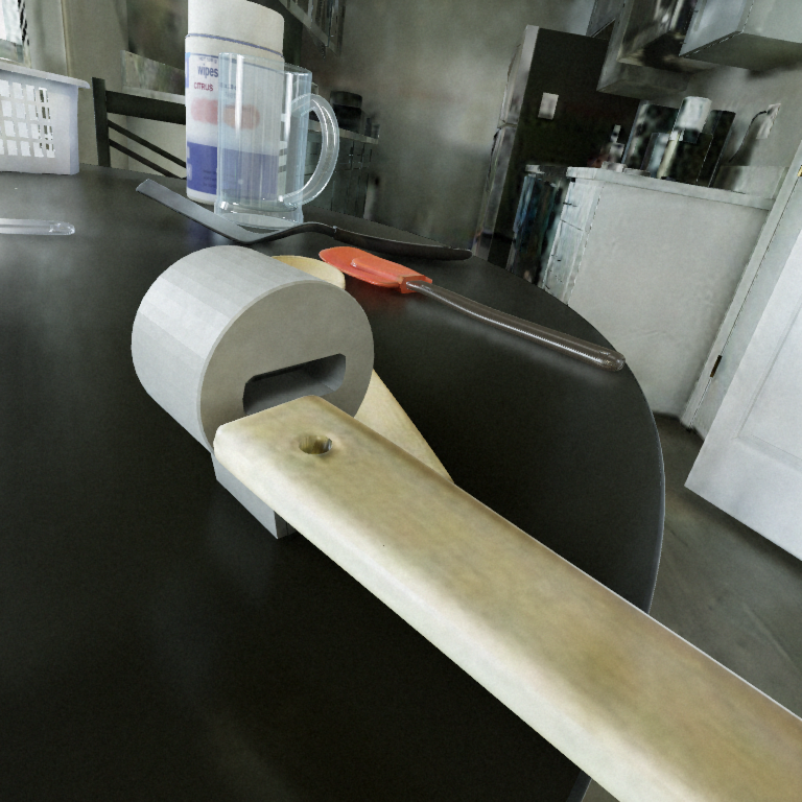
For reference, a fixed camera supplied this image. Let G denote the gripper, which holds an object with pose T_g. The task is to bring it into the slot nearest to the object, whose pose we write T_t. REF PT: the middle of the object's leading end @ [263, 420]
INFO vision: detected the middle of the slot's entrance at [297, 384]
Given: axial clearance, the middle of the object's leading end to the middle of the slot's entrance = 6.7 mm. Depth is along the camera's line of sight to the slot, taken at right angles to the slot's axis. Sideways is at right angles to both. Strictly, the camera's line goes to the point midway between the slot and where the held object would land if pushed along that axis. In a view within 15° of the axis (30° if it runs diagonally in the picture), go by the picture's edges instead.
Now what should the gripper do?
Tilt the object's back end 7° toward the viewer, pivoting on its leading end. Shift the object 10.5 mm toward the top of the picture and 8.1 mm away from the viewer. Then guide it straight in.

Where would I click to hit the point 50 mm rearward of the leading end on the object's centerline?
[456, 570]

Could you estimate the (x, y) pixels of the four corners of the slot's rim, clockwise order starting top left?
[242, 377], [346, 351], [344, 388], [243, 419]

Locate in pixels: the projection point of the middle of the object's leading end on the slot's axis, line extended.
[316, 395]

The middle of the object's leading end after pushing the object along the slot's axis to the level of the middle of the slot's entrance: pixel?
[246, 406]
